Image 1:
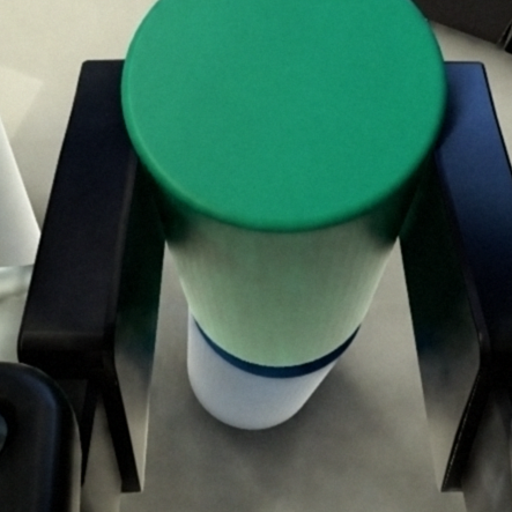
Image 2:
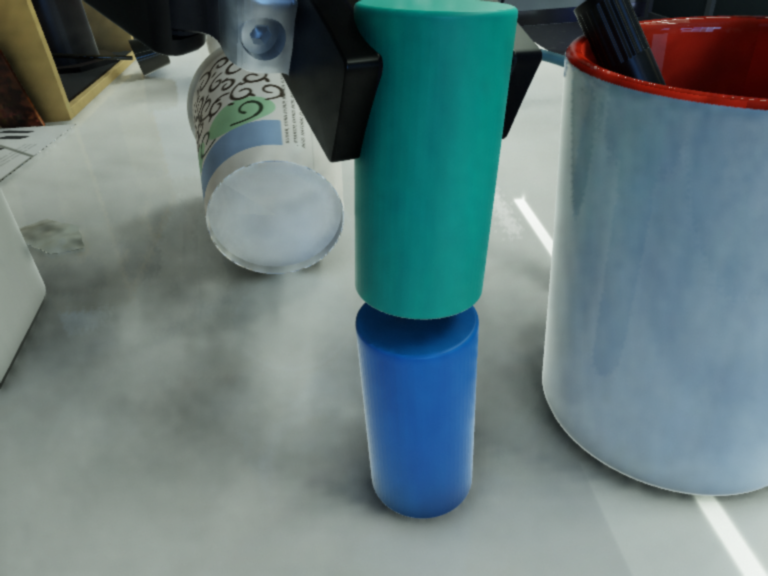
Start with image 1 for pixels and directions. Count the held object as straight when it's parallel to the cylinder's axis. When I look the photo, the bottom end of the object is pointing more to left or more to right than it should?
right

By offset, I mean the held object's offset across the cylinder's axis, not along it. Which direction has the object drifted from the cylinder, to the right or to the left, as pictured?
It has drifted to the left.

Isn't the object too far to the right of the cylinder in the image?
No

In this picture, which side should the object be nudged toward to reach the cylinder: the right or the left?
It should be nudged toward the right.

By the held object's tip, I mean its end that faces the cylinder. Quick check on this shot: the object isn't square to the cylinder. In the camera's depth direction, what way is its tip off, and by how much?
Away from the camera, 2°

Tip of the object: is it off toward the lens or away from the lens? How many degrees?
Away from the lens, 2°

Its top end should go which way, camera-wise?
Away from the camera.
